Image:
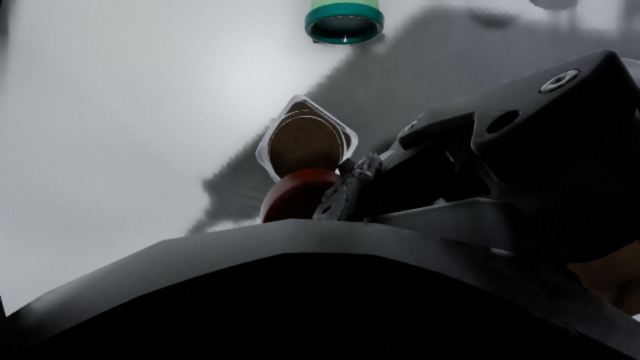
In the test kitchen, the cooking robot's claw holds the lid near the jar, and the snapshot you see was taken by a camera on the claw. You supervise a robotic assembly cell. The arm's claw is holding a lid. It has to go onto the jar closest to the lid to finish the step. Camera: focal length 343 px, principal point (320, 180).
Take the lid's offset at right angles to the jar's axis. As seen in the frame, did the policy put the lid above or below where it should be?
Below
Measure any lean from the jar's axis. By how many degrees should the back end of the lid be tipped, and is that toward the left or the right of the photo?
10°, toward the left.
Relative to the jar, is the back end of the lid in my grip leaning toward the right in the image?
Yes
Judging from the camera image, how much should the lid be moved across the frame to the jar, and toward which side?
2.8 mm toward the left
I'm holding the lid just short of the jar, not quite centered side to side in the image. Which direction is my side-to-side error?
Rightward.
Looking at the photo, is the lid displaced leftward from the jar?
No
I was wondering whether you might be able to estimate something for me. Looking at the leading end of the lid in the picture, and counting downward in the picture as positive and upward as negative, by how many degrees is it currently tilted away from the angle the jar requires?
-10°
